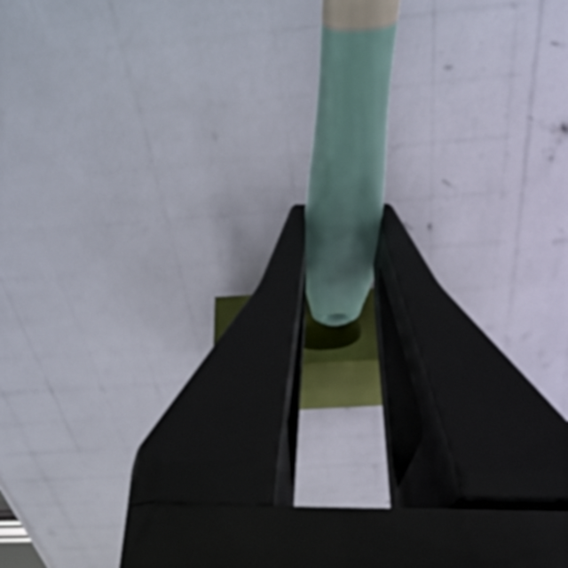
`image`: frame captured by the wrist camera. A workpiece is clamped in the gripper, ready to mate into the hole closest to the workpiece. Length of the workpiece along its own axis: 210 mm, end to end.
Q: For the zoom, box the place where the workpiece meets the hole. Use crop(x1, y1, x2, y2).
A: crop(220, 140, 470, 390)
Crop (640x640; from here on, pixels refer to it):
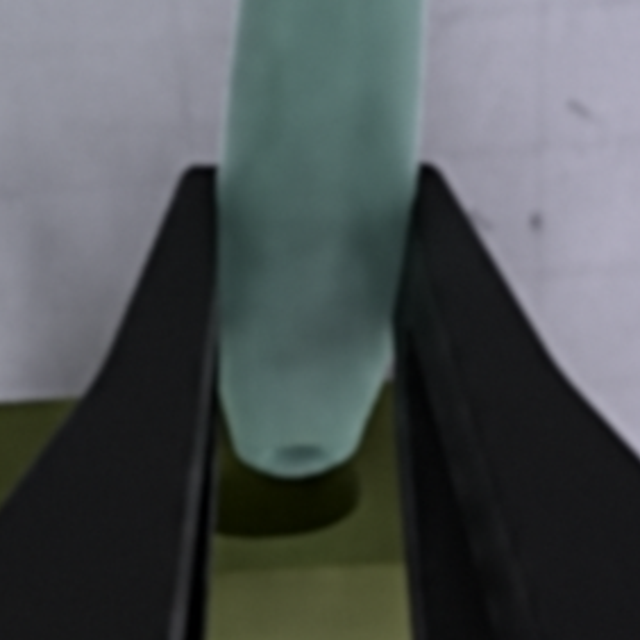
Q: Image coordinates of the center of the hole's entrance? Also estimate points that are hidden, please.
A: (267, 491)
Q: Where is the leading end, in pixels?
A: (293, 464)
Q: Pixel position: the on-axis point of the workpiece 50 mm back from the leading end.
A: (312, 233)
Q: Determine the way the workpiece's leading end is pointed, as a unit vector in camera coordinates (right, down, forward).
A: [0.04, 0.48, 0.88]
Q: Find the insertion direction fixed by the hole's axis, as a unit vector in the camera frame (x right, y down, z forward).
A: [0.04, 0.51, 0.86]
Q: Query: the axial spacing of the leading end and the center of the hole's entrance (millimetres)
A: 3.6 mm
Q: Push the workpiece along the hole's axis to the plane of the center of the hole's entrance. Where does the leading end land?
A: (292, 477)
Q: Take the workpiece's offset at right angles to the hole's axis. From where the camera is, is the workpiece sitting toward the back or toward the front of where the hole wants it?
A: back
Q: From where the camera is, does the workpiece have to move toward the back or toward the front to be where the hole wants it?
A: front
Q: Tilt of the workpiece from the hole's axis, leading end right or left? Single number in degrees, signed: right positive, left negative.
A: 0
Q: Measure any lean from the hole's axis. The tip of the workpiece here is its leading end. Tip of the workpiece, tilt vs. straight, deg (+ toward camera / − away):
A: -2°
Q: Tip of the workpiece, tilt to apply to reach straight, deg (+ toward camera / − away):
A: 2°
